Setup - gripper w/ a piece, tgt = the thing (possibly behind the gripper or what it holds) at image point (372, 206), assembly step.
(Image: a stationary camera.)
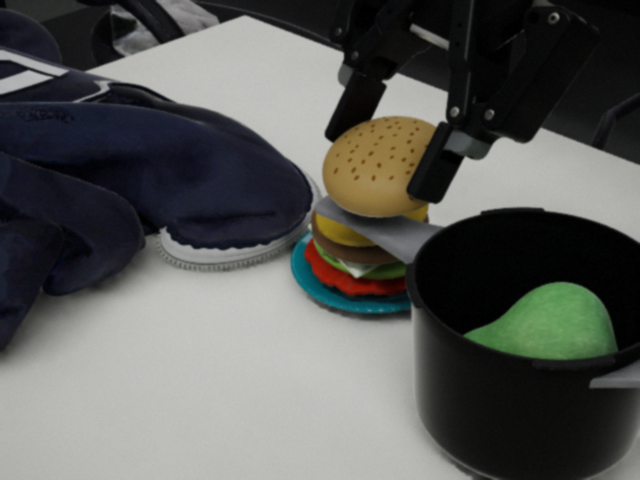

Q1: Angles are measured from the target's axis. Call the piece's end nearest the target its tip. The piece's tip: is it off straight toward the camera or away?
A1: Away, by 10°.
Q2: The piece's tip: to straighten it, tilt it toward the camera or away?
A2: Toward, by 10°.
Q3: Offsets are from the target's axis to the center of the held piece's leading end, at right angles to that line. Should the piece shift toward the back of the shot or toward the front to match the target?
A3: Toward the back
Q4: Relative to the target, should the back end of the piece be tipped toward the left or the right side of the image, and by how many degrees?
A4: Toward the right side, 9 degrees
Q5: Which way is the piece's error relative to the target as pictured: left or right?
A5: Right
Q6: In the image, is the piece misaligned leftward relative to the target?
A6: No
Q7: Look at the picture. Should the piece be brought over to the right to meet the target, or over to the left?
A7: left
